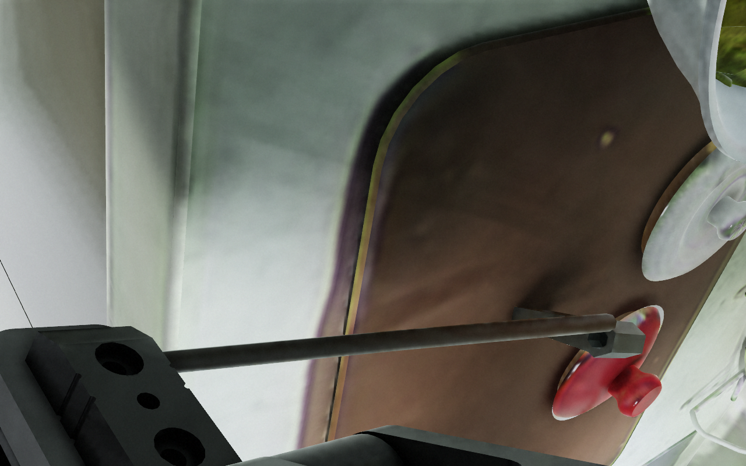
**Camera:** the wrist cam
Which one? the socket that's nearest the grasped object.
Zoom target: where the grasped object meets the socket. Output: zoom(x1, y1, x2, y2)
zoom(560, 250, 670, 360)
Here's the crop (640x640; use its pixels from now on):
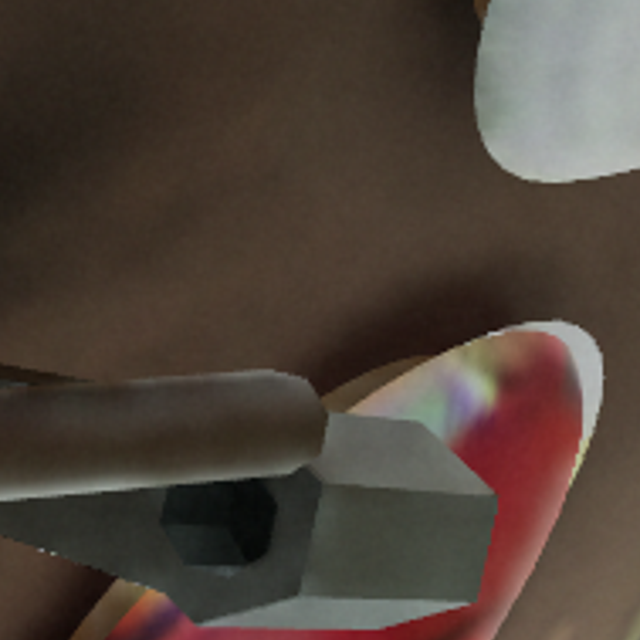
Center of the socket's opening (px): [218, 514]
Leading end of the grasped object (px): [290, 420]
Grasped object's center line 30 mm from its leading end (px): [88, 439]
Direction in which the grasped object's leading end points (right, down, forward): [0.63, 0.05, 0.78]
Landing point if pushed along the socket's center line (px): [299, 421]
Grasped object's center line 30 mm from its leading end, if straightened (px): [82, 398]
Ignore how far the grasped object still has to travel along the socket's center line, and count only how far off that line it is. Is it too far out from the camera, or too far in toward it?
Too far in toward the camera, 5 mm.
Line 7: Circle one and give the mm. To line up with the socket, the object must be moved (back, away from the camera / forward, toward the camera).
Back, away from the camera, 5 mm
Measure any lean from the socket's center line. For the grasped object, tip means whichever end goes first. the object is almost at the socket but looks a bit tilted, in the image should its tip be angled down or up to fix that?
its tip should be angled down.
